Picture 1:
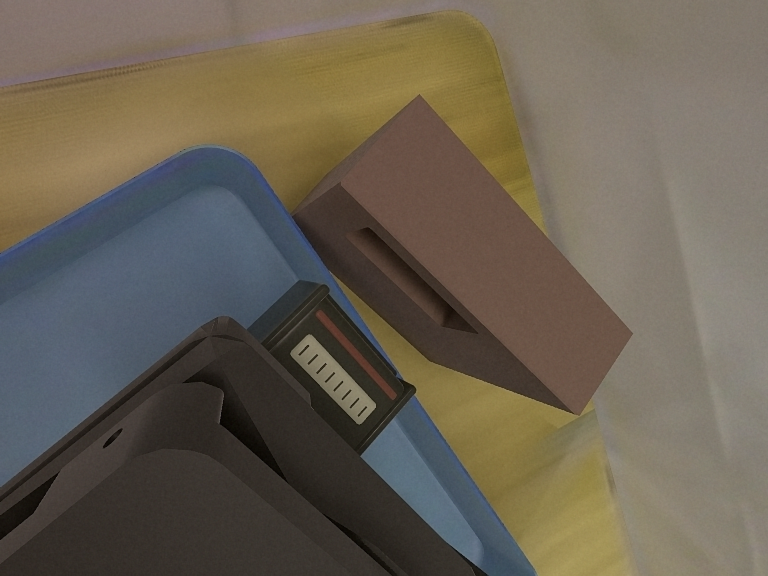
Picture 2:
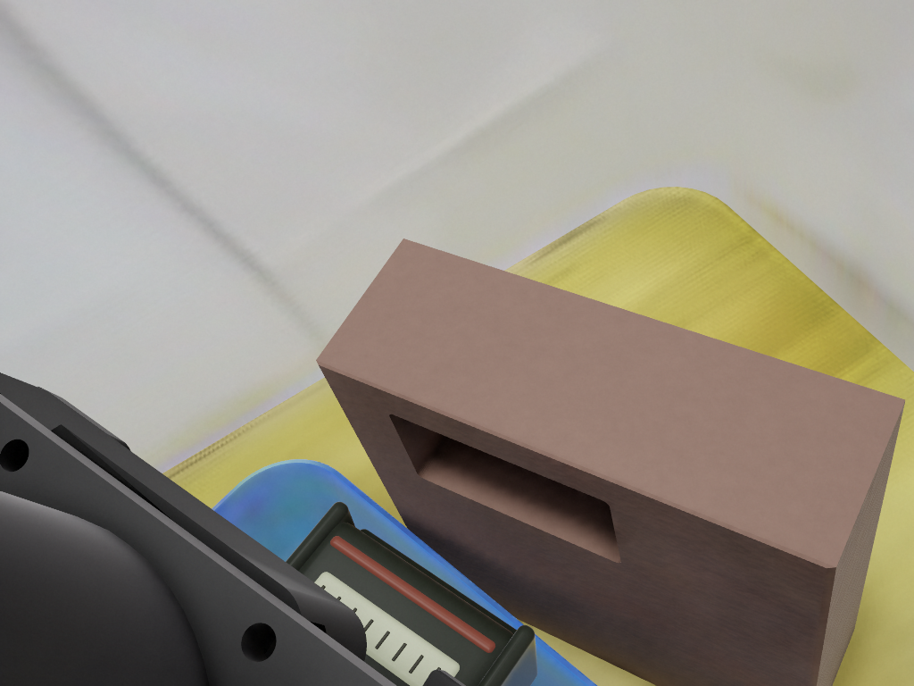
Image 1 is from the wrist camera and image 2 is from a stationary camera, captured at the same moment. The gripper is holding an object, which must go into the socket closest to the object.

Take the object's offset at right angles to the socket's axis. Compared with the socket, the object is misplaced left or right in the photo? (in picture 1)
Left
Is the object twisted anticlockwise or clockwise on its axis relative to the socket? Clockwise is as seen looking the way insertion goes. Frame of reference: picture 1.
clockwise
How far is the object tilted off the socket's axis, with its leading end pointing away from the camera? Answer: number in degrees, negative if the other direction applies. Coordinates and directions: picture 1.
4
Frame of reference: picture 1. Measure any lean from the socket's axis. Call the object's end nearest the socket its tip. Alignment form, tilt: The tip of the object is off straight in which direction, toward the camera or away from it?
The tip is off straight by 4° away from the camera.
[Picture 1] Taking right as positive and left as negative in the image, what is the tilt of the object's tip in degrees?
5°
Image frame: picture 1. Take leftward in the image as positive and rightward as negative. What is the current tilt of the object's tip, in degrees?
-5°
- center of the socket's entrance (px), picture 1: [409, 282]
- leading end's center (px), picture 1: [361, 331]
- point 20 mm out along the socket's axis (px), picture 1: [372, 327]
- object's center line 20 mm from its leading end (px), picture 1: [318, 375]
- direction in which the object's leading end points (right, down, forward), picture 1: [0.67, -0.68, 0.29]
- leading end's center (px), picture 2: [442, 581]
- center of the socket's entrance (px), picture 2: [504, 488]
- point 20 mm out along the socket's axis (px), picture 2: [457, 568]
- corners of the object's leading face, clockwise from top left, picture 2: [341, 494], [539, 625], [541, 666], [361, 544]
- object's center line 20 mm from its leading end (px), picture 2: [381, 660]
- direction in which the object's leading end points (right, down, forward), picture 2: [0.59, -0.70, 0.41]
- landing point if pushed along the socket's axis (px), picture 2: [497, 487]
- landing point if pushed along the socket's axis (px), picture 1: [403, 278]
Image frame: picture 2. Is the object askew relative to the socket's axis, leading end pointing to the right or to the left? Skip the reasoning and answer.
right
